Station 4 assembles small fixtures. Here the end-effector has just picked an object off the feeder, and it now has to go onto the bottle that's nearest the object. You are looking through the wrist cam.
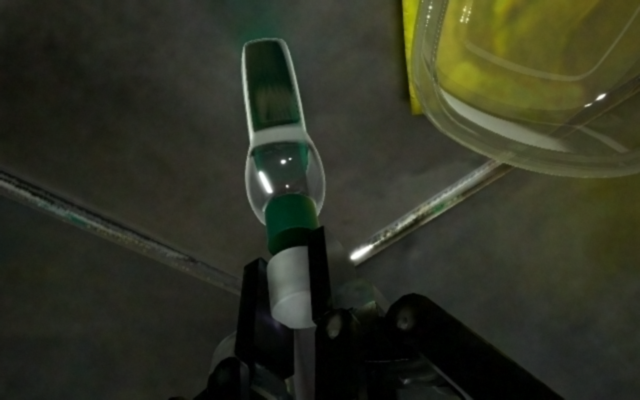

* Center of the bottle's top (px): (295, 243)
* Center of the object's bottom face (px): (298, 266)
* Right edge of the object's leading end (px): (329, 260)
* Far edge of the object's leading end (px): (301, 284)
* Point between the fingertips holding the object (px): (300, 264)
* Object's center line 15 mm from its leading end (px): (304, 302)
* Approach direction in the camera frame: [-0.17, -0.70, 0.70]
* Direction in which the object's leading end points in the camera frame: [-0.17, -0.69, 0.71]

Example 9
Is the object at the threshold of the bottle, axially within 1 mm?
No
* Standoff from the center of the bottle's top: 7.1 mm
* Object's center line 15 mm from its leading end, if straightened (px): (304, 302)
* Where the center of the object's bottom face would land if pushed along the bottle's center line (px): (295, 250)

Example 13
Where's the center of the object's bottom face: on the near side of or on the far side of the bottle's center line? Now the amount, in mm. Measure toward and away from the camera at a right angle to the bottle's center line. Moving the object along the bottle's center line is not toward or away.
Far side, 4.1 mm

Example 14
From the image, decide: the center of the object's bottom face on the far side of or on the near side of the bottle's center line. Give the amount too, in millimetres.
Far side, 4.1 mm

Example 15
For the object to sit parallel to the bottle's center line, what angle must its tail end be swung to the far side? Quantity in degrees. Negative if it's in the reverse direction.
1
